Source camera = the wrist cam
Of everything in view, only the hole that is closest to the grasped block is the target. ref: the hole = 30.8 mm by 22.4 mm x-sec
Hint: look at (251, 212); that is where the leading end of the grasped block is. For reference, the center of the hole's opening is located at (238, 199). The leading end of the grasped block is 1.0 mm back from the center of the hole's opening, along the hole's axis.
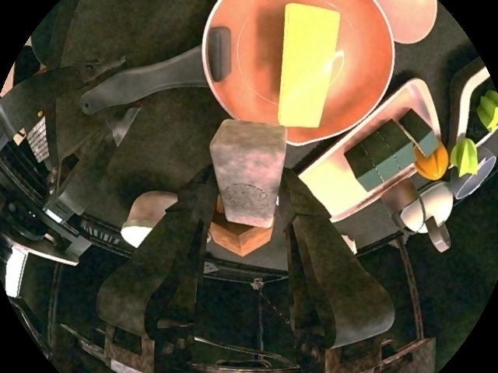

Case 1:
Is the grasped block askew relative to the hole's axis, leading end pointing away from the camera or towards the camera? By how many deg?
0°
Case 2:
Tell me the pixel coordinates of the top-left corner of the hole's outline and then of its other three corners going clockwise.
(218, 187), (259, 186), (261, 212), (216, 213)
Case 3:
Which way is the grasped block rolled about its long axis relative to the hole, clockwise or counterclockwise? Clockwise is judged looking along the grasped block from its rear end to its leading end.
Clockwise
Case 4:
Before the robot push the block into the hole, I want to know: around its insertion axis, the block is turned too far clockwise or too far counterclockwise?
Too far clockwise
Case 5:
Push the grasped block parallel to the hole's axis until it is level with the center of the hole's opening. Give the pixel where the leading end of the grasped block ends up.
(251, 212)
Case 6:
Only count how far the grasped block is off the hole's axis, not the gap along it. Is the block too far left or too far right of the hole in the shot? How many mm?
Right, 7.8 mm
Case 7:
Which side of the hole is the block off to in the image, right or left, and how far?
Right, 7.8 mm
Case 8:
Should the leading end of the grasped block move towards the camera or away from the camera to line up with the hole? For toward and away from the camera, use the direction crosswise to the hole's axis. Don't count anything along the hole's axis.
Away
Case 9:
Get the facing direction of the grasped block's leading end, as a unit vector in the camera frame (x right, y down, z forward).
[0.01, 0.61, 0.79]
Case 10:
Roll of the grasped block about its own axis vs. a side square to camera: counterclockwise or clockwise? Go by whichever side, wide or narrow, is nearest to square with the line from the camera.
Clockwise
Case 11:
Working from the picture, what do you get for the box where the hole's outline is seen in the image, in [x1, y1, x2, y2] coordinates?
[216, 186, 261, 213]
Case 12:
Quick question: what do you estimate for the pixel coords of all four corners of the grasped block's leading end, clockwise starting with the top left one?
(233, 196), (274, 202), (270, 229), (226, 221)
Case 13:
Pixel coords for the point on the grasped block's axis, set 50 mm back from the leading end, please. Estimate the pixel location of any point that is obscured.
(250, 157)
